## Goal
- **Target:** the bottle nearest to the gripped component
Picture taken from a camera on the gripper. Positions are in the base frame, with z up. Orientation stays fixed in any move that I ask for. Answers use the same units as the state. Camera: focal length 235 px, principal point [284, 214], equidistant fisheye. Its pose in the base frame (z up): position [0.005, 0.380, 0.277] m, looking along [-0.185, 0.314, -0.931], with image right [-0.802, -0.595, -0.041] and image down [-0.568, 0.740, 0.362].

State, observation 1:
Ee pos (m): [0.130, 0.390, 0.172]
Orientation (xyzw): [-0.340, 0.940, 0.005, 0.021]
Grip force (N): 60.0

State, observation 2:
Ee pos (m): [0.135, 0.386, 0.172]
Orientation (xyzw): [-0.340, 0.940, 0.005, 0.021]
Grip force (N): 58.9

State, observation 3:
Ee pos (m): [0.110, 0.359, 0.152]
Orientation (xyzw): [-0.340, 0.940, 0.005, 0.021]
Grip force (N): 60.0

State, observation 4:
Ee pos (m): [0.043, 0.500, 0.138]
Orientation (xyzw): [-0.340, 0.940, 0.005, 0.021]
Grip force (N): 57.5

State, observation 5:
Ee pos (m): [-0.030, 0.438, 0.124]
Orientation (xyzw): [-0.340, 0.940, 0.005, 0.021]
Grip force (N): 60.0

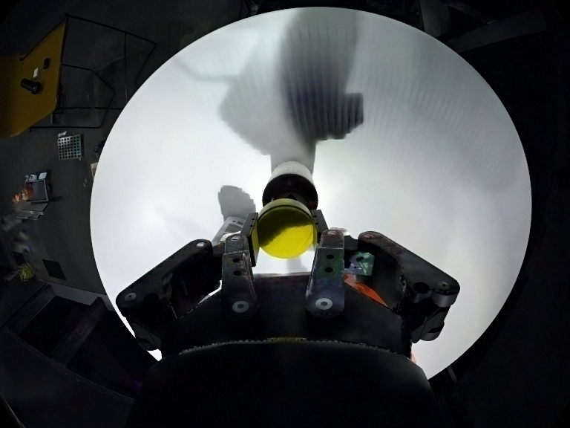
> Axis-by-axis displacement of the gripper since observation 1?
[-0.160, 0.048, -0.048]

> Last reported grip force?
60.0 N

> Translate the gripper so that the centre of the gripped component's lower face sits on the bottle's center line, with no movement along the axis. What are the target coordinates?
[-0.031, 0.435, 0.124]
